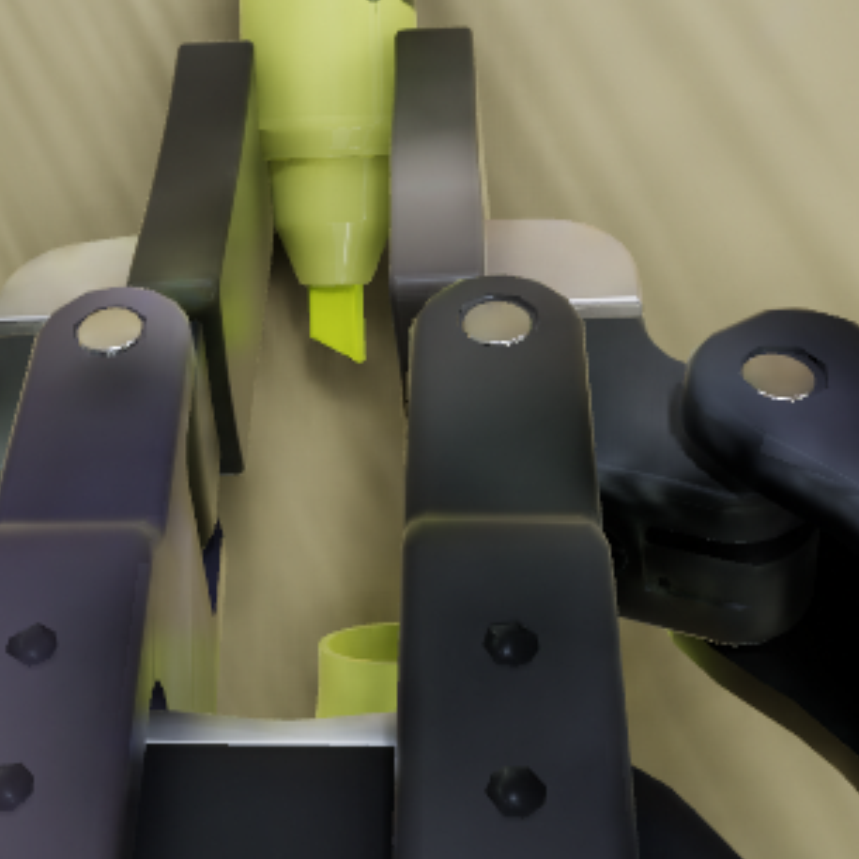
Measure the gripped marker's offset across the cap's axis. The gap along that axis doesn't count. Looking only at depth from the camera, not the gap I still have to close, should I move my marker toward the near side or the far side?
Toward the near side.

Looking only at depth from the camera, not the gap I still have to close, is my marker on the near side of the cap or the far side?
It's on the far side.

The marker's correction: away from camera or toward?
Toward the camera.

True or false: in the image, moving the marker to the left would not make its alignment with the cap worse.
False

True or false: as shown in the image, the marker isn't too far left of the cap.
False

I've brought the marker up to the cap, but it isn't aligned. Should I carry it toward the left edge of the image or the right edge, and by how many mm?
The right edge, 3 mm
